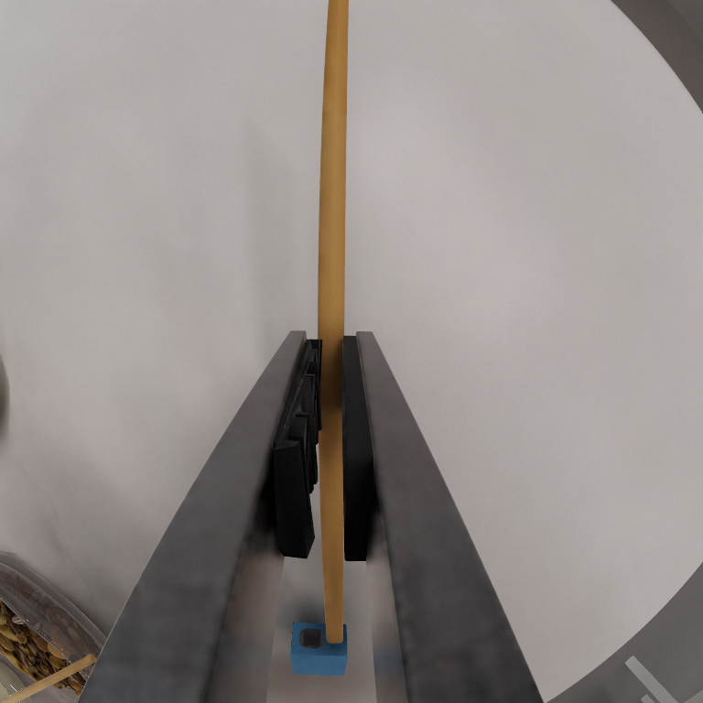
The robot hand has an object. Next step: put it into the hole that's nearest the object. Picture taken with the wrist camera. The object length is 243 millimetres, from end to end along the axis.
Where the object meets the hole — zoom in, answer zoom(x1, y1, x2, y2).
zoom(290, 600, 390, 700)
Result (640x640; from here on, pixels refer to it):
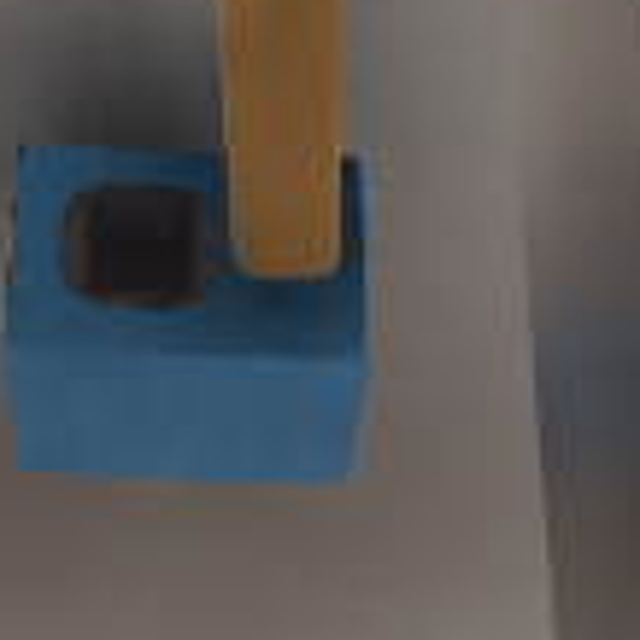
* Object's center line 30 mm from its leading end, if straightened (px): [312, 21]

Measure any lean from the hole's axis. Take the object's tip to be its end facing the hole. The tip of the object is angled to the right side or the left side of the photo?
It is angled to the right side.

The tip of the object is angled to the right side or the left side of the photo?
It is angled to the right side.
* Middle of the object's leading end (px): [286, 243]

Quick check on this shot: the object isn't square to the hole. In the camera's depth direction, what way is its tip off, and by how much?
Toward the camera, 2°

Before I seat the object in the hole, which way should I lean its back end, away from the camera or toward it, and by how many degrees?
Toward the camera, by 2 degrees.
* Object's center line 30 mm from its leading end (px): [279, 8]
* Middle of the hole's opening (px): [139, 245]
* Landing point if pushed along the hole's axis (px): [285, 251]
